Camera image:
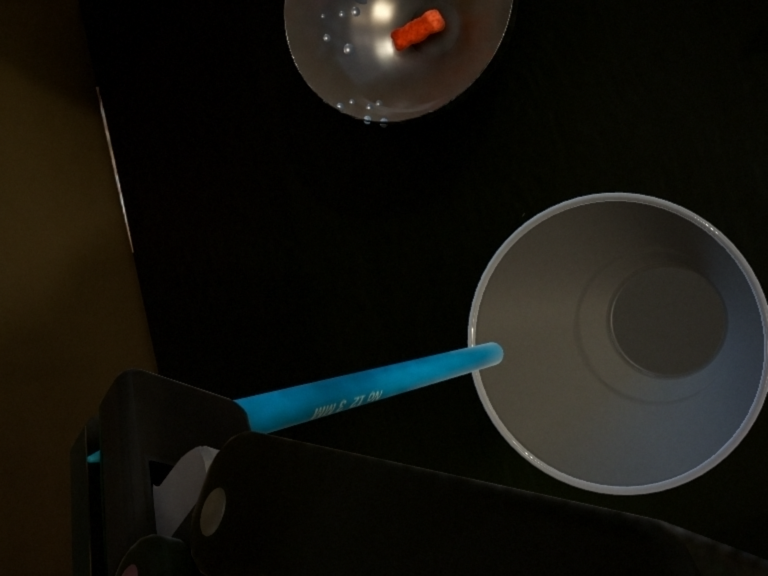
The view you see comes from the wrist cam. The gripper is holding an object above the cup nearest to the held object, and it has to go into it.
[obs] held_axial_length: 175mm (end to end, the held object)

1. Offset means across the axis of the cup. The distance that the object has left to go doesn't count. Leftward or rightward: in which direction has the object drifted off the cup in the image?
Leftward

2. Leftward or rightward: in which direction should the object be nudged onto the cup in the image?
Rightward

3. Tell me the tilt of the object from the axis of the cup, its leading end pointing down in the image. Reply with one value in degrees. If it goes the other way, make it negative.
-0.4

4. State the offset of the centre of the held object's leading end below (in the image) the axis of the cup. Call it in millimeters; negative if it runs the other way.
2.3

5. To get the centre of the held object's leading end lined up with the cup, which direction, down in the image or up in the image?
up

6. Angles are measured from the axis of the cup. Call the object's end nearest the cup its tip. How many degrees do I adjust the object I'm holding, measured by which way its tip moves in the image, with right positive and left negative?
-2.6°

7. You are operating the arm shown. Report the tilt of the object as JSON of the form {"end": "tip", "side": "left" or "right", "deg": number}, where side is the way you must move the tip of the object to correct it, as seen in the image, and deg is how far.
{"end": "tip", "side": "left", "deg": 2.6}
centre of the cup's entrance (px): [610, 344]
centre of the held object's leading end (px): [493, 353]
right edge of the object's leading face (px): [504, 353]
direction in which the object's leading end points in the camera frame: [0.43, -0.02, 0.90]
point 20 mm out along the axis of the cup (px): [599, 348]

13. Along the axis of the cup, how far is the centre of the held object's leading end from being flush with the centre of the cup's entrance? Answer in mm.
Can't tell exactly from nearly end-on: probably 4 to 35 mm. A side view would settle it.
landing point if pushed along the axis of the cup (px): [512, 348]
